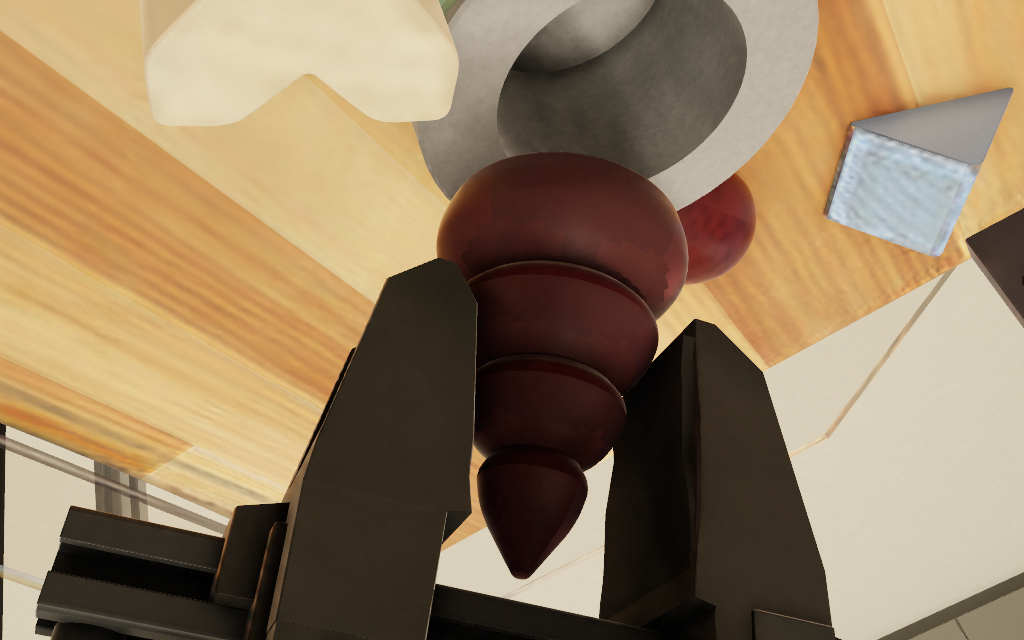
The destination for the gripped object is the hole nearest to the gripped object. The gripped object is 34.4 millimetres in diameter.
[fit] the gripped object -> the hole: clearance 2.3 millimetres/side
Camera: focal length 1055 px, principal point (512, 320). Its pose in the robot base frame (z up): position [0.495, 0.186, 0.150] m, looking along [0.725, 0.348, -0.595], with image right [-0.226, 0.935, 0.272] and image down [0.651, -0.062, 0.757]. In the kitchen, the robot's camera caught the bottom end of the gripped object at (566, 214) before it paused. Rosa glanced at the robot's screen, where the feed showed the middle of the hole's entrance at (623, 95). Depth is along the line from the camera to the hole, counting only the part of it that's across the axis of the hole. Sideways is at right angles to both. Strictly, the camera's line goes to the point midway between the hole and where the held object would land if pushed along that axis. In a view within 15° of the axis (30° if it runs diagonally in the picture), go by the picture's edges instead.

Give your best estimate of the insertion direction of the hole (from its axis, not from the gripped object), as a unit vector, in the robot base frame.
[0.00, 0.00, -1.00]

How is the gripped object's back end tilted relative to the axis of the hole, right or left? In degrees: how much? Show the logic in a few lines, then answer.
Leading end at (566, 214)
50 mm back along its center line: (522, 557)
If it were straight, that would be at (701, 523)
The difference has a component of 177.2 px left
At about 8.64 px/mm, that's 177.2 / 8.64 = 20.5 mm
Its back end leans asin(20.5 / 50) = 24° that way, so its leading end points right
Final answer: Left, 24 deg

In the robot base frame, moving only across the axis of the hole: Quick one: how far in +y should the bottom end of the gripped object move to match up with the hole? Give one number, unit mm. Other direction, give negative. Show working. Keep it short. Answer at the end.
Move right ≈ 14.6 mm, along [-0.58, 0.81, 0.00]
Move away from the camera ≈ 0.5 mm, along [0.81, 0.58, 0.00]
y: 14.6 × 0.81 + 0.5 × 0.58 = 12.1 mm
Final answer: 12.1

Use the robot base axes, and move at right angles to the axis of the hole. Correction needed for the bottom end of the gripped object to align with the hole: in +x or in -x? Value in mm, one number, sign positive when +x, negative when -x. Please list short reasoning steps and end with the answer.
Move right ≈ 14.6 mm, along [-0.58, 0.81, 0.00]
Move away from the camera ≈ 0.5 mm, along [0.81, 0.58, 0.00]
x: 14.6 × -0.58 + 0.5 × 0.81 = -8.1 mm
Final answer: -8.1

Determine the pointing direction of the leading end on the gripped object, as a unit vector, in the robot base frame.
[-0.22, 0.35, -0.91]

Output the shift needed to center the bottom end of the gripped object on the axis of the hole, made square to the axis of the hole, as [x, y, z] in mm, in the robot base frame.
[-8.1, 12.2, 0.0]
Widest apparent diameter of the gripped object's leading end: 216 px
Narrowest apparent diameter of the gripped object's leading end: 129 px
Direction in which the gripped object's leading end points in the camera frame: [0.13, -0.85, 0.51]
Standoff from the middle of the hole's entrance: 16.3 mm
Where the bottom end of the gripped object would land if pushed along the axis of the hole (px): (533, 138)
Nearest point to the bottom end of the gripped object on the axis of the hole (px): (662, 169)
